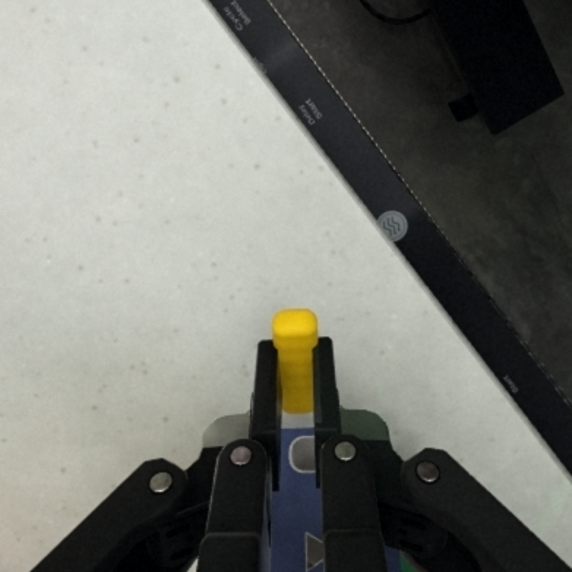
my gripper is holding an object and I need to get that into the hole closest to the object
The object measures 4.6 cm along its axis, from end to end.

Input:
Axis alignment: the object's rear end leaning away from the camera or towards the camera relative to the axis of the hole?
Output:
Away

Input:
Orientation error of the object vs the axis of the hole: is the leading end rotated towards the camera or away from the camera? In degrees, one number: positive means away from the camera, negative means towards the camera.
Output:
-2

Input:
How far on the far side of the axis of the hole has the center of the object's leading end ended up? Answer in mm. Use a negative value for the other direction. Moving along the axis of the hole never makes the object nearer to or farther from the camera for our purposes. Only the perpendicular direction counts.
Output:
-4.0

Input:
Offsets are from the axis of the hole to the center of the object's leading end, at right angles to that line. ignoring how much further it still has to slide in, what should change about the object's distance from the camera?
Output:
make it farther

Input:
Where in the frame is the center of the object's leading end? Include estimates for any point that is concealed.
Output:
[299, 405]

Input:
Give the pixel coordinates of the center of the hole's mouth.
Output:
[313, 453]

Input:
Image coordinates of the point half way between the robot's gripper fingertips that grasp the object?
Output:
[296, 359]

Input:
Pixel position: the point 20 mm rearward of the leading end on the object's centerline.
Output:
[297, 369]

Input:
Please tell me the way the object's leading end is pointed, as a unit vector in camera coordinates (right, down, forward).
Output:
[0.02, 0.81, 0.58]

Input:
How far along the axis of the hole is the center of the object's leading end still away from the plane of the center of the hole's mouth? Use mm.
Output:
43.0 mm

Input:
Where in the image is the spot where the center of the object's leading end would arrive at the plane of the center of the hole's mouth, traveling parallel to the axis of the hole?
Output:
[301, 464]
